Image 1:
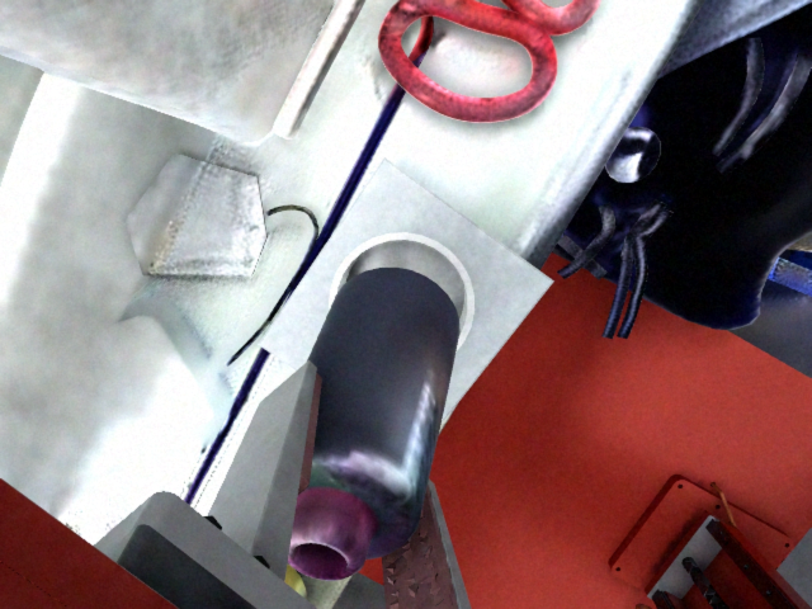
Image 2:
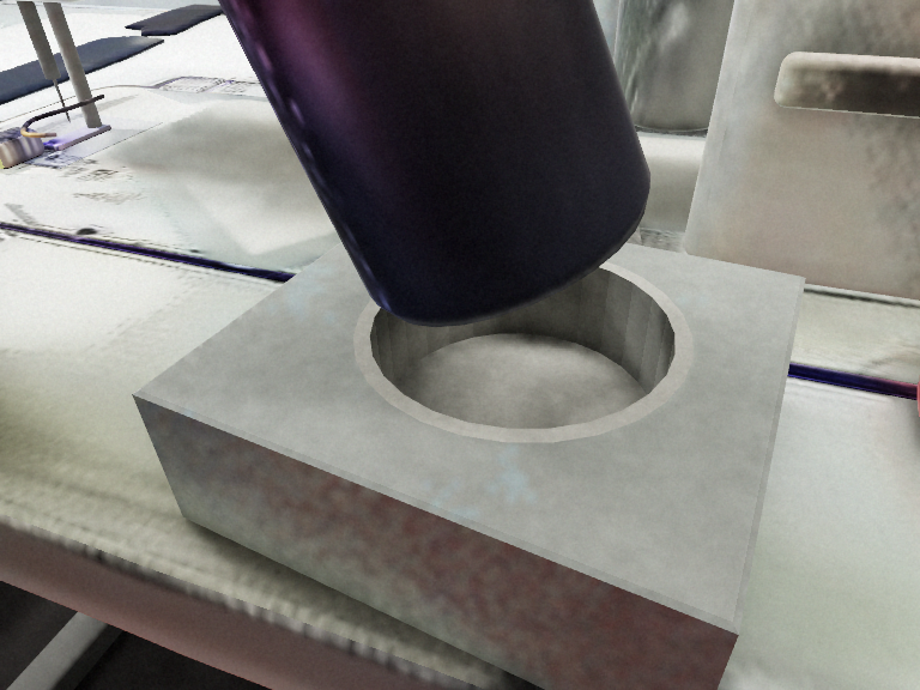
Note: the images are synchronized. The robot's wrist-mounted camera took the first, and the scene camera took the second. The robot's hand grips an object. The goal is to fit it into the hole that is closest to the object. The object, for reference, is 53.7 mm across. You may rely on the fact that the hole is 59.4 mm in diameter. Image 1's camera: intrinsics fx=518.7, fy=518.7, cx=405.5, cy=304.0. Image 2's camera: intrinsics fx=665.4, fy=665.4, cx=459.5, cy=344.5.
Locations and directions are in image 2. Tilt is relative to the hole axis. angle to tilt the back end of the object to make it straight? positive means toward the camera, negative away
+2°
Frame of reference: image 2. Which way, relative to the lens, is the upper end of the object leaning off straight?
Away from the lens
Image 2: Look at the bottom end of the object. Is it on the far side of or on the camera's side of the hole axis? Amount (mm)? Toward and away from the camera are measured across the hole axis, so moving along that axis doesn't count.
Far side, 1 mm
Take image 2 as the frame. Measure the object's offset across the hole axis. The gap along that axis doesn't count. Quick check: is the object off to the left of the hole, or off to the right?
It's off to the left.
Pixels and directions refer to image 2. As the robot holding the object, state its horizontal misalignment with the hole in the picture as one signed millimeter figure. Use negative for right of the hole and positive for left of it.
+2 mm
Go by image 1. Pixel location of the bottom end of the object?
[396, 319]
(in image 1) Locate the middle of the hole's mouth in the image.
[401, 305]
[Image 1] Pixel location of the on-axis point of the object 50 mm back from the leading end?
[370, 401]
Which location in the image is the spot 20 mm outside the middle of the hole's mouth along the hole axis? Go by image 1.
[398, 315]
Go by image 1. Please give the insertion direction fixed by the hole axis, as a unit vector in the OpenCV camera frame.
[0.05, -0.19, 0.98]
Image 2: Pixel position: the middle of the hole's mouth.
[520, 325]
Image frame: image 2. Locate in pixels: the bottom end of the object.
[509, 243]
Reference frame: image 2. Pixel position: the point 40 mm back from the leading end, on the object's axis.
[414, 23]
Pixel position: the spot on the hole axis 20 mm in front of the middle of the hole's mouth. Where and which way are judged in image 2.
[522, 234]
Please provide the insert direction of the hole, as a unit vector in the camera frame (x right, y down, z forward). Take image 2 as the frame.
[0.03, 0.81, 0.59]
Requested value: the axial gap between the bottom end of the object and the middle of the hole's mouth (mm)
18 mm
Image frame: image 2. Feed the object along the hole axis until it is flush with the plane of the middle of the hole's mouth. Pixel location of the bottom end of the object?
[507, 323]
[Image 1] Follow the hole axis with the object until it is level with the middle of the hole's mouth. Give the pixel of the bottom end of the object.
[399, 310]
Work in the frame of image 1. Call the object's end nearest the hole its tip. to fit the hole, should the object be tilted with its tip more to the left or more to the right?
left
